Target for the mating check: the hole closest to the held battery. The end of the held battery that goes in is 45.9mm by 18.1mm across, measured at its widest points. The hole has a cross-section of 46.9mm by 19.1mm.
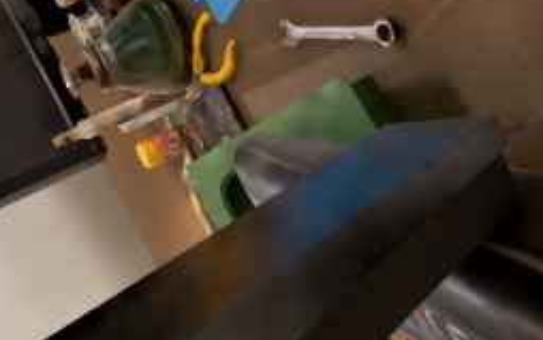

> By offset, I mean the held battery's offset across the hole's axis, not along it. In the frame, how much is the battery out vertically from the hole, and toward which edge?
12.1 mm, toward the top edge

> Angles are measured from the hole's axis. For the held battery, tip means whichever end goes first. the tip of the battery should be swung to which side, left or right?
right

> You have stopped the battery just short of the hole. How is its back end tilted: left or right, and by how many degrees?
Right, 18°

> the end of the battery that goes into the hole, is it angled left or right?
left

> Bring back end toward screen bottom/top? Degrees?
Toward screen top, 9°

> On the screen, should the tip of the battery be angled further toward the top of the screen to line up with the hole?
No

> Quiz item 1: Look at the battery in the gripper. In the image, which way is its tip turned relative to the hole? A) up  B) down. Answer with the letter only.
A

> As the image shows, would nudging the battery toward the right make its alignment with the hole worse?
Yes

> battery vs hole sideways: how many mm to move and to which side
4.8 mm, left
